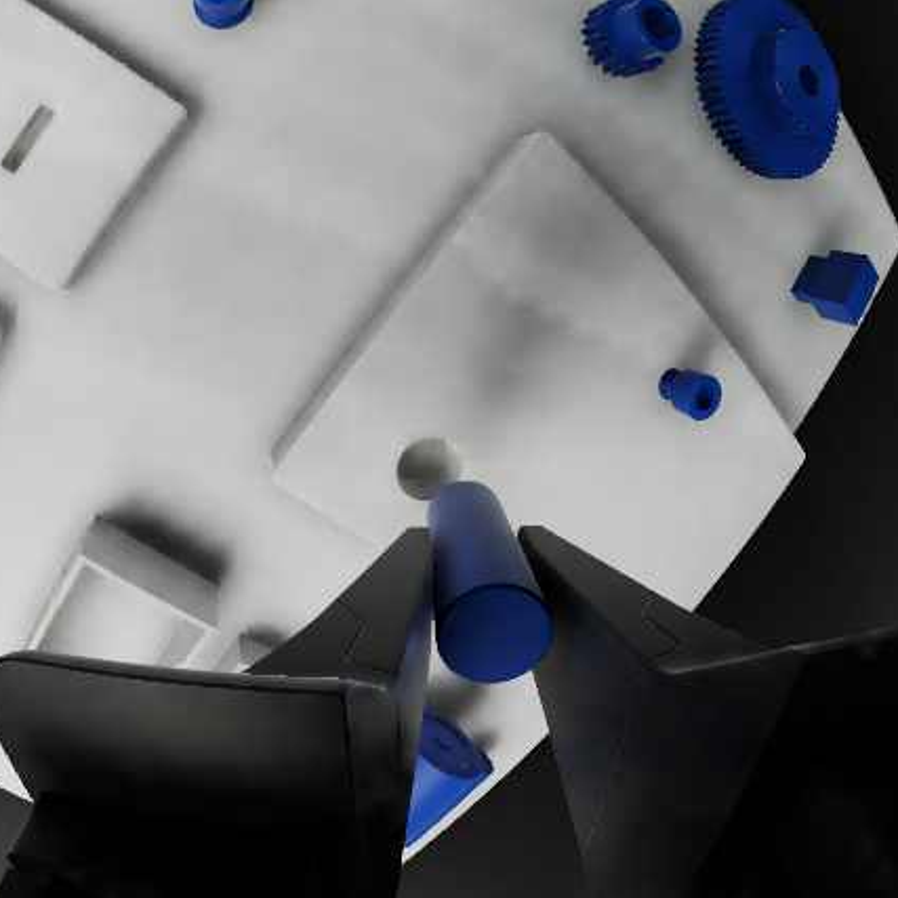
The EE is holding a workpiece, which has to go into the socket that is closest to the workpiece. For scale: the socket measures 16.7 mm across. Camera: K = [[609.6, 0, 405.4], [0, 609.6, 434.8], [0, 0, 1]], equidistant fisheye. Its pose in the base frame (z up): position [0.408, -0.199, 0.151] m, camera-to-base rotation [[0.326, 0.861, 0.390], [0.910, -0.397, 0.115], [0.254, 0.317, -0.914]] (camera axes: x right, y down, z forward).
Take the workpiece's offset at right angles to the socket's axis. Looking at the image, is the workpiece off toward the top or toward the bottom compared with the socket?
It's off toward the bottom of the image.
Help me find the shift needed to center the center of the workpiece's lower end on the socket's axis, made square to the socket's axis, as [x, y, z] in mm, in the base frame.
[-0.8, 0.3, 0.0]
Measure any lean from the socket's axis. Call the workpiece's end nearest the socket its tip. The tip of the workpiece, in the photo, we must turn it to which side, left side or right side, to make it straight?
left
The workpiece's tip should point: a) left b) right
a
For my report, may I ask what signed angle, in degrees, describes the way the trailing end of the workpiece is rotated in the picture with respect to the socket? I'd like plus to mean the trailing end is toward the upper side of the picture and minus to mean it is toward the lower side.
+7°
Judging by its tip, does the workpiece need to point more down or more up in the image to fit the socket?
up
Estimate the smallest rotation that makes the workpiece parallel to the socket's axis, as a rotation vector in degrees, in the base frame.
[-12, 12, 0]
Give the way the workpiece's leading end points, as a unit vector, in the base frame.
[0.21, 0.20, -0.96]
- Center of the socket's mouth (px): (430, 469)
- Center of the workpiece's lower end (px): (464, 516)
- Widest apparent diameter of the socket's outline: 69 px
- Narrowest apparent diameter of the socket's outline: 60 px
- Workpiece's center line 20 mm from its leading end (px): (474, 554)
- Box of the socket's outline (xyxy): [396, 436, 462, 500]
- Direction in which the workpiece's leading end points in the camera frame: [0.01, -0.20, 0.98]
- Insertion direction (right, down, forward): [-0.25, -0.32, 0.91]
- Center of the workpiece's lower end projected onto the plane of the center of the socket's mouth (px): (430, 472)
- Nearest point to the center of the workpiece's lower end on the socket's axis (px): (465, 513)
